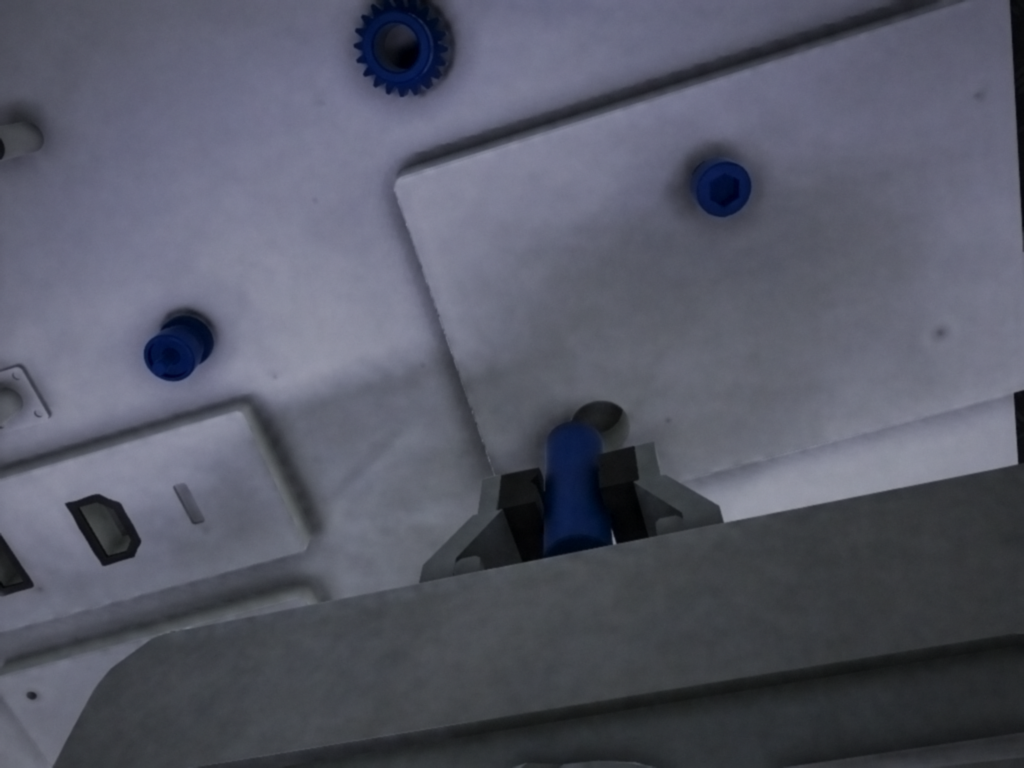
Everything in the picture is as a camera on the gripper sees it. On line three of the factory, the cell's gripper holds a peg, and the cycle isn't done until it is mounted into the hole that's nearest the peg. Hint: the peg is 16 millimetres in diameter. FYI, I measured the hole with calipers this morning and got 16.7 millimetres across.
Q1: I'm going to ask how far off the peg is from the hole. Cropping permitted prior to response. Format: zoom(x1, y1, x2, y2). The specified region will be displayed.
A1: zoom(490, 330, 720, 560)
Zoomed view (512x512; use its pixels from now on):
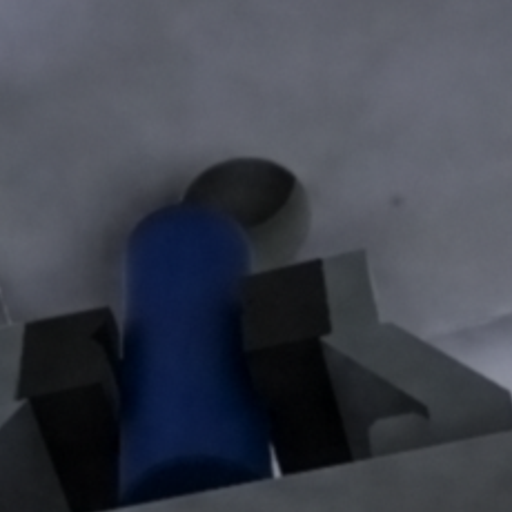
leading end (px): (187, 256)
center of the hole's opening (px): (244, 219)
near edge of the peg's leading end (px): (175, 202)
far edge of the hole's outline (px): (256, 276)
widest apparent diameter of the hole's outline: 134 px
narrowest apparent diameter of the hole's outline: 118 px
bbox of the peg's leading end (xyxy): [123, 201, 252, 309]
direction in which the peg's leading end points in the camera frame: [0.05, -0.48, 0.87]
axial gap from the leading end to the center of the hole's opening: 4.8 mm
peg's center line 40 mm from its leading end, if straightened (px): (220, 432)
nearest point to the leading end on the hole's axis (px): (248, 236)
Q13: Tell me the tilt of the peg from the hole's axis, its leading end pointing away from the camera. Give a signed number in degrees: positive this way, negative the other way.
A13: -5
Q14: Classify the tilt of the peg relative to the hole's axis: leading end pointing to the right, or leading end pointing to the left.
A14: right
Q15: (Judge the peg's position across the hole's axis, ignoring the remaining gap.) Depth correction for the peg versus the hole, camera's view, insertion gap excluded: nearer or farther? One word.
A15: nearer
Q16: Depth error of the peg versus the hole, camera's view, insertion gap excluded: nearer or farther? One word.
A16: farther
